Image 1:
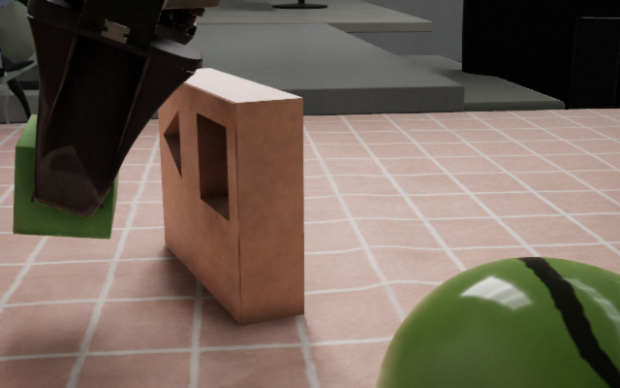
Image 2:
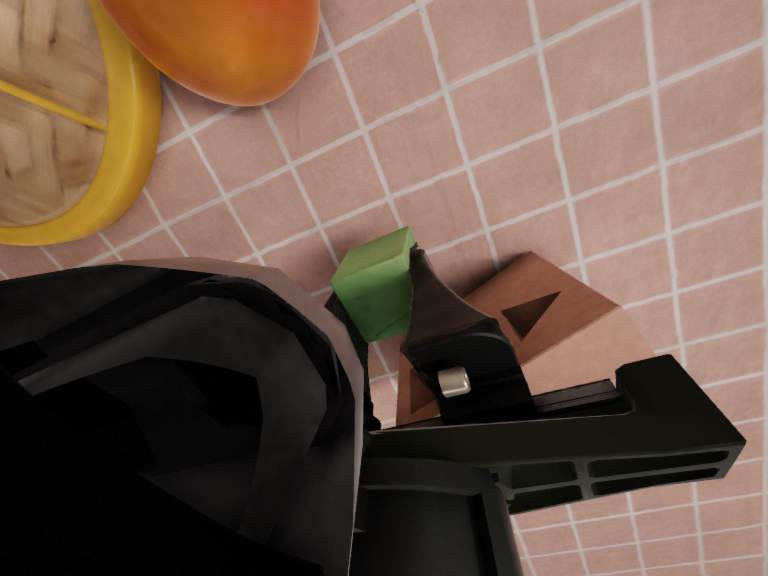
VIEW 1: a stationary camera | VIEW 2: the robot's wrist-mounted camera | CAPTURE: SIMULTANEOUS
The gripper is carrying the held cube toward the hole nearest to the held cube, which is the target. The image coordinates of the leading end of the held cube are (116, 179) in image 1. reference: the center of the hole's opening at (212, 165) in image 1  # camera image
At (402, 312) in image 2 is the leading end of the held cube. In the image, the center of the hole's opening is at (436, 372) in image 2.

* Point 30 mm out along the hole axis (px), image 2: (398, 332)
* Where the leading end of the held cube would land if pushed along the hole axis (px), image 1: (206, 169)
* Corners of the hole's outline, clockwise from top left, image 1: (196, 112), (226, 127), (229, 221), (199, 198)
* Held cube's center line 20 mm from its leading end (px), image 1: (62, 174)
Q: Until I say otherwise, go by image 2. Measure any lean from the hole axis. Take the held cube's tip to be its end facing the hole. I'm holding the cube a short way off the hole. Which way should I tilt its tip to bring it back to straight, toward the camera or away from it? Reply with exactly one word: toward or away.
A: toward
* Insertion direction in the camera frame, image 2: [0.66, 0.72, 0.21]
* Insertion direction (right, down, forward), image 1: [0.90, -0.12, 0.41]
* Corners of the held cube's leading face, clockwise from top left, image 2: (378, 302), (436, 283), (435, 325), (365, 344)
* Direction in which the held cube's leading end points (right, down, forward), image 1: [0.98, 0.09, 0.20]
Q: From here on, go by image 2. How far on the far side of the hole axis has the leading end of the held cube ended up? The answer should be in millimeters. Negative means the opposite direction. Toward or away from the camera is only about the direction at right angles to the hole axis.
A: +1
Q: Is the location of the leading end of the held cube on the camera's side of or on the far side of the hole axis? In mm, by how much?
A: 1 mm to the far side
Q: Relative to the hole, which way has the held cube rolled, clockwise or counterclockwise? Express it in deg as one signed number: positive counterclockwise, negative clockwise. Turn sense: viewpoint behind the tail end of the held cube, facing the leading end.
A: -11
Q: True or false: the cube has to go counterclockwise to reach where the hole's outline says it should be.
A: True.
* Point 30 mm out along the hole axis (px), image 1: (135, 173)
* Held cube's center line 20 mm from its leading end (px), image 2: (384, 279)
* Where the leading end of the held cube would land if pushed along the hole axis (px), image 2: (447, 361)
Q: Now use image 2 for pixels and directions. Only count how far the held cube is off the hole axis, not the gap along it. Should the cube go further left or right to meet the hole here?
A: left
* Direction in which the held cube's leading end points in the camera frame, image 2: [0.44, 0.80, 0.41]
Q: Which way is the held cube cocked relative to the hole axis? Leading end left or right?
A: Left
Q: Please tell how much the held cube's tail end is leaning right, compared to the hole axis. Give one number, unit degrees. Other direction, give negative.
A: +12
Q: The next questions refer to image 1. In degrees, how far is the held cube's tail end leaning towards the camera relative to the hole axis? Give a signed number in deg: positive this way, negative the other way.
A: -13
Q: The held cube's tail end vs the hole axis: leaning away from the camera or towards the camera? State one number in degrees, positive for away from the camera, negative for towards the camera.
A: +13
